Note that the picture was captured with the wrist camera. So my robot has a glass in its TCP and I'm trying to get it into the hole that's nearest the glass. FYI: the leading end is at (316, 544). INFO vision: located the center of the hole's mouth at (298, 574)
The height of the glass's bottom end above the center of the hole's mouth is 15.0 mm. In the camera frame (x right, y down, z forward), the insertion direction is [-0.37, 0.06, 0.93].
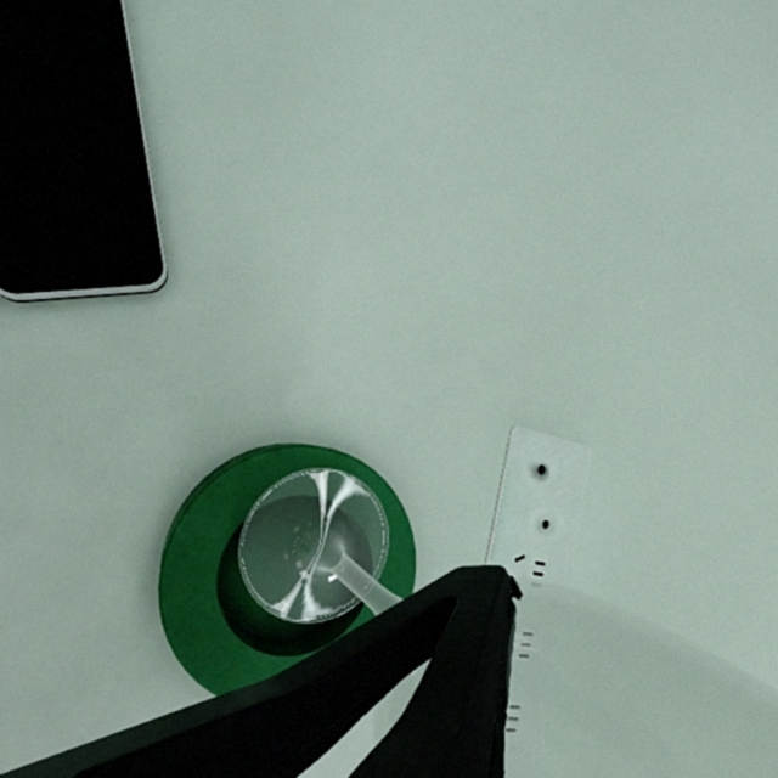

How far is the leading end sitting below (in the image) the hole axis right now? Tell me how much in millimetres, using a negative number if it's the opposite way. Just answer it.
-16.8
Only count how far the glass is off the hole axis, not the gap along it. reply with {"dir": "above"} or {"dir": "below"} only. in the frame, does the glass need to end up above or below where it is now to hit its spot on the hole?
{"dir": "below"}
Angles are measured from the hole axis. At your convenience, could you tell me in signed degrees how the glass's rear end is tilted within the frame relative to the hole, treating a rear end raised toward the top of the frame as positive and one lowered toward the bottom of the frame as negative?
-2°
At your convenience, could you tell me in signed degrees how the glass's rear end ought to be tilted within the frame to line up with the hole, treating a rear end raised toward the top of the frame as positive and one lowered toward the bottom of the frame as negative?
+2°
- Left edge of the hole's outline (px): (216, 583)
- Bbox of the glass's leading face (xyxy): [238, 467, 387, 621]
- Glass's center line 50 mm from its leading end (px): (351, 576)
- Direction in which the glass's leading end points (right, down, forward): [-0.38, 0.03, 0.93]
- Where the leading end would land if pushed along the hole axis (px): (308, 537)
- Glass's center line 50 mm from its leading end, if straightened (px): (350, 572)
